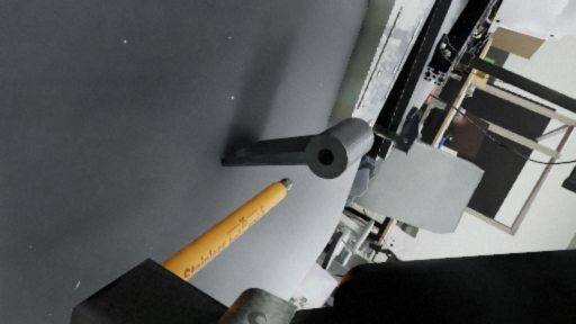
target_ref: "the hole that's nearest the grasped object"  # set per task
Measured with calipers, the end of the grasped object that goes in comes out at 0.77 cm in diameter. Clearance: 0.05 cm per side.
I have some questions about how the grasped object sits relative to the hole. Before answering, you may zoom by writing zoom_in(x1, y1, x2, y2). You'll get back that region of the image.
zoom_in(250, 110, 370, 230)
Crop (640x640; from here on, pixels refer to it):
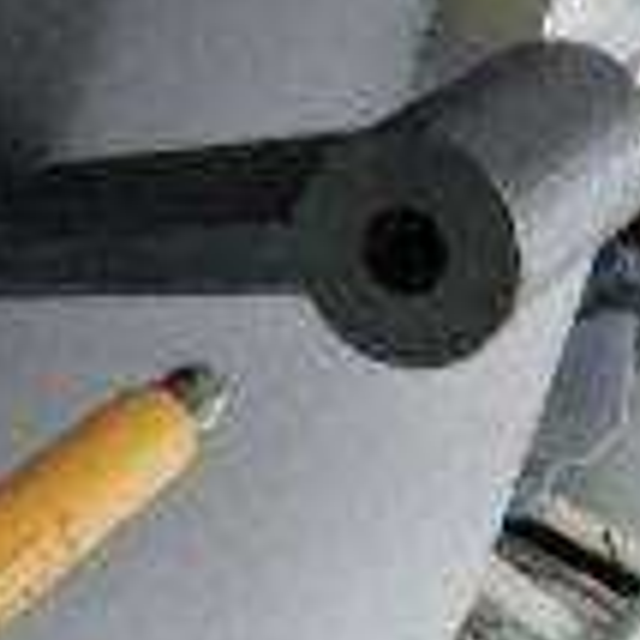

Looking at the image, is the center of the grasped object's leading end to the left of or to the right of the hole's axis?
left
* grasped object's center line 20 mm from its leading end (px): [109, 463]
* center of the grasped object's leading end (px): [202, 389]
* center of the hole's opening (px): [404, 251]

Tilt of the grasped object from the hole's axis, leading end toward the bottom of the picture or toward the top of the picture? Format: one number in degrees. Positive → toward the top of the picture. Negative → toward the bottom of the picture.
-3.4

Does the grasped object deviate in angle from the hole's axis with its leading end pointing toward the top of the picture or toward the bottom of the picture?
down
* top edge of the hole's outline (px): [405, 206]
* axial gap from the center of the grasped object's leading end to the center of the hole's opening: 28 mm
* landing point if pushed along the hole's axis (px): [337, 293]
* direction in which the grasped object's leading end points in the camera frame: [0.36, -0.24, 0.90]

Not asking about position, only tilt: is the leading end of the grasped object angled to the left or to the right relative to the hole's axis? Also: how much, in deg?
6.3 degrees left

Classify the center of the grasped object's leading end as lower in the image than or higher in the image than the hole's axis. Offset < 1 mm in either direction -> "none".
lower

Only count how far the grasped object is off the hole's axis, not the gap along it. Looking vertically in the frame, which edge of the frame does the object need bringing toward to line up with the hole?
The top edge
